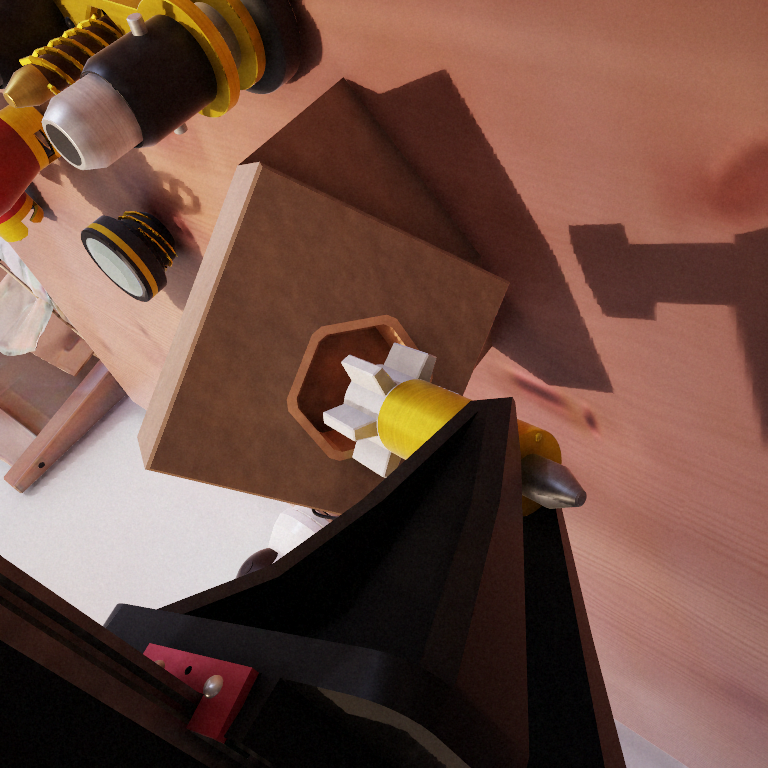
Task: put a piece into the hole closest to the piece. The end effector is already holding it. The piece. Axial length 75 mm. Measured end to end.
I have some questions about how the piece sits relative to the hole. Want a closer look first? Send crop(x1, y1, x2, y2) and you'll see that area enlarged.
crop(210, 220, 670, 680)
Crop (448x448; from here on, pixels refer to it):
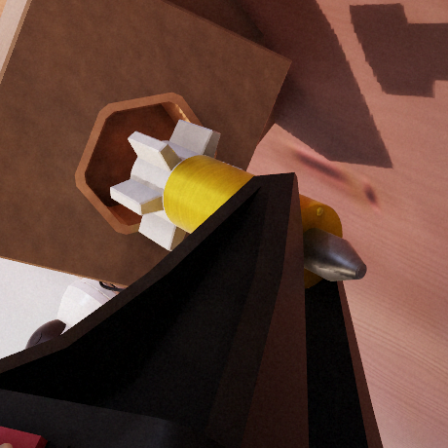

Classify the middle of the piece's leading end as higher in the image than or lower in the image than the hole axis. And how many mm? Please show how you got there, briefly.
Leading end at [160, 175], hole at [148, 164]
Gap along the axis ≈ 10.7 mm
Pushed straight in, it lands at [147, 166]
Its miss has a component of 1.7 px down in the image
Scale that way ≈ 3.18 px/mm
Offset = 1.7 / 3.18 = 0.5 mm
=> lower, 0.5 mm

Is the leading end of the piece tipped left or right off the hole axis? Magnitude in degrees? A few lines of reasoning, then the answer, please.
Leading end at [160, 175]
50 mm back along its center line: [276, 231]
If it were straight, that would be at [248, 236]
The difference has a component of 29.9 px right
At about 3.91 px/mm, that's 29.9 / 3.91 = 7.6 mm
Its tail end leans asin(7.6 / 50) = 9° that way, so its leading end points left
=> left, 9 degrees

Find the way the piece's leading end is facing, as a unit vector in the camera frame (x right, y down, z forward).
[-0.53, -0.23, 0.81]

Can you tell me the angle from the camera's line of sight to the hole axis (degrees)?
27 degrees
